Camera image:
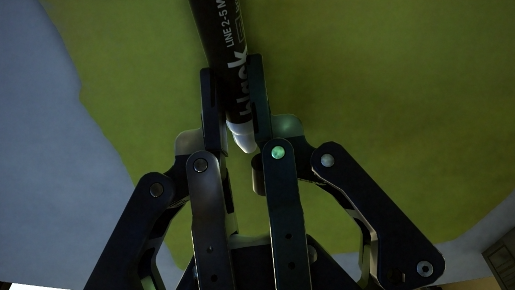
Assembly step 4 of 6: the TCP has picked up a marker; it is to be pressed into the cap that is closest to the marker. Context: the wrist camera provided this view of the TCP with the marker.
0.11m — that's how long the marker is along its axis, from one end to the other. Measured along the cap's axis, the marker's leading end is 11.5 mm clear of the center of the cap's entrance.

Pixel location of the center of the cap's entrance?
x=263, y=161

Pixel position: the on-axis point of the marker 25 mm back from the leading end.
x=242, y=116

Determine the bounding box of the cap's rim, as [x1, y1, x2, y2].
[251, 152, 275, 171]

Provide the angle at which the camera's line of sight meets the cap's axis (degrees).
41°

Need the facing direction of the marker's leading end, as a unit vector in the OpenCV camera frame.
[0.13, 0.65, 0.75]

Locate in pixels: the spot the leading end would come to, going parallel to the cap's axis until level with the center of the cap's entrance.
x=251, y=160

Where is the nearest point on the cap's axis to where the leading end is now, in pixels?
x=261, y=148

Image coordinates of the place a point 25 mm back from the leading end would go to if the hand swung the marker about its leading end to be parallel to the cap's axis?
x=243, y=115

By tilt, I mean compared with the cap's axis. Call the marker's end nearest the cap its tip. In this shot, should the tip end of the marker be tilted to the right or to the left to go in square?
It should be tilted to the left.

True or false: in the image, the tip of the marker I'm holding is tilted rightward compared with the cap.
True

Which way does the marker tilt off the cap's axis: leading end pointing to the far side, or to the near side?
far side

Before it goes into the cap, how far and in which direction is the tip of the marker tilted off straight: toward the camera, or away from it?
3° away from the camera

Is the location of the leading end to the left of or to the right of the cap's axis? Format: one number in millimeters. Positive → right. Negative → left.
-6.8

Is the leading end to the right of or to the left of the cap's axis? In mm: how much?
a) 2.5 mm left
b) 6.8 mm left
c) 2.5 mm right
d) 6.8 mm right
b
